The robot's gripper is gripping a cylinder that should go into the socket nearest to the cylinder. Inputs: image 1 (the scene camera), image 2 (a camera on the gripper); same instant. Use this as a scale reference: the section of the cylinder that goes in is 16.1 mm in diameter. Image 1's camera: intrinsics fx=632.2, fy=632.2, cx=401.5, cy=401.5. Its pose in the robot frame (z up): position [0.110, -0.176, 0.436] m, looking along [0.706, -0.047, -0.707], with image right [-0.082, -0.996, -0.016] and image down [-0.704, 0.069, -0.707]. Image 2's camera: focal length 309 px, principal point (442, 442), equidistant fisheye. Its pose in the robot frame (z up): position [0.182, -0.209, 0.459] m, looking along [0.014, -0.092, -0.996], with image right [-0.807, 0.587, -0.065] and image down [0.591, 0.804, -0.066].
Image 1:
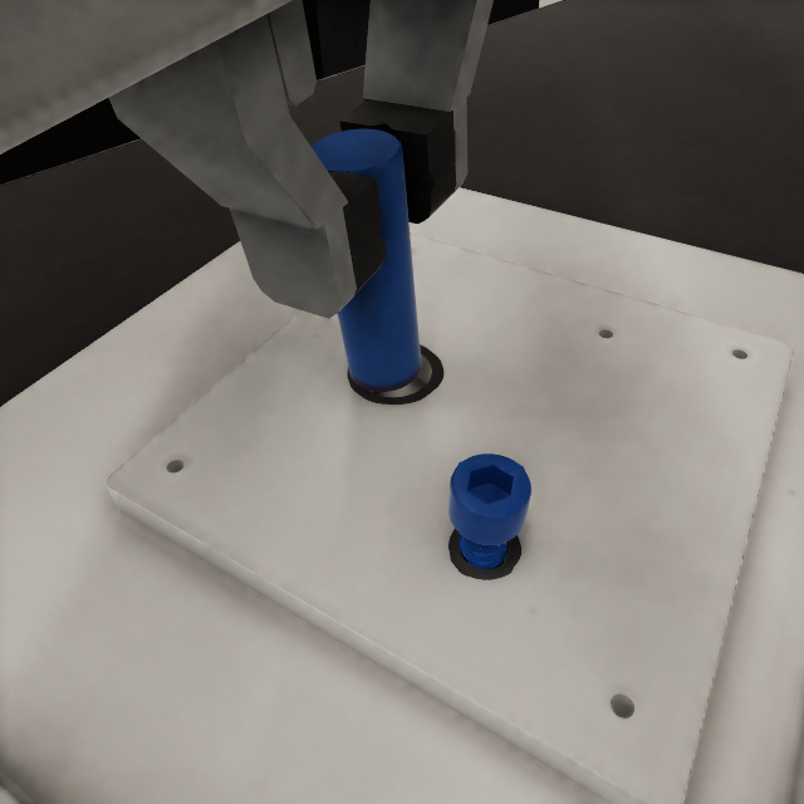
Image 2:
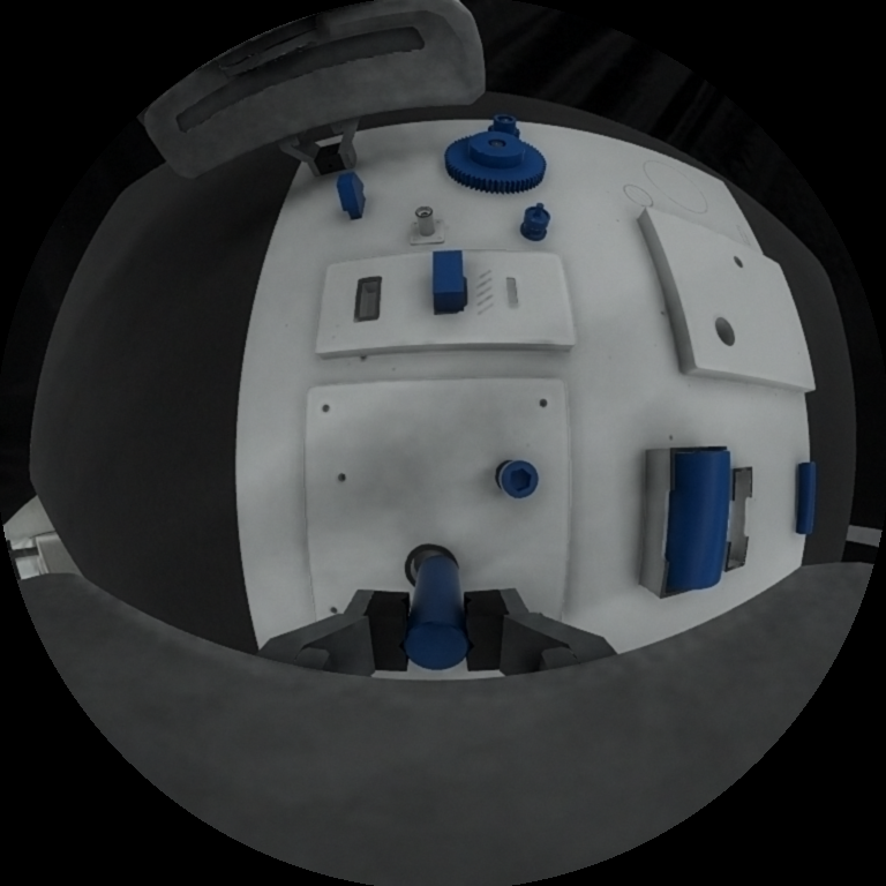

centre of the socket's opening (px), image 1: (394, 371)
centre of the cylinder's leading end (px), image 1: (385, 367)
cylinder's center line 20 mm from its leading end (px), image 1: (375, 295)
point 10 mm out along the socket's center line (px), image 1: (393, 337)
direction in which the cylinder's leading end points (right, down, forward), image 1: [0.08, 0.67, 0.73]
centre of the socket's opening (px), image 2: (431, 569)
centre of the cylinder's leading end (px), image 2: (438, 573)
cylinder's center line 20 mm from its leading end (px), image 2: (438, 595)
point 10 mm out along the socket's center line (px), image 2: (428, 578)
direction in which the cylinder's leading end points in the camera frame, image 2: [0.00, 0.04, 1.00]
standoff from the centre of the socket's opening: 3.5 mm
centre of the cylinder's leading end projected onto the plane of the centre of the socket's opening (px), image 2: (439, 570)
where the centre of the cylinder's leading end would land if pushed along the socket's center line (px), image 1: (386, 378)
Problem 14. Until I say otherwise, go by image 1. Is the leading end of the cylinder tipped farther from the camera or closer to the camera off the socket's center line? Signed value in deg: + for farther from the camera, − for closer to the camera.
2
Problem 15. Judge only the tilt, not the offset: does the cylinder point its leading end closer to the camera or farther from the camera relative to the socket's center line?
farther
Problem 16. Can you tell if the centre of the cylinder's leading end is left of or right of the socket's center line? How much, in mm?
2.0 mm left
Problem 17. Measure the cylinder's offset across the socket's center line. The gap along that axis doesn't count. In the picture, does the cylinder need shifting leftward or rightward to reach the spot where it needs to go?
It needs shifting rightward.
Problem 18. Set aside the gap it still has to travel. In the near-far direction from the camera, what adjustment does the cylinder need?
Move it farther from the camera.
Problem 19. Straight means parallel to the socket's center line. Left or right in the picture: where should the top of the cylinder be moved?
Right
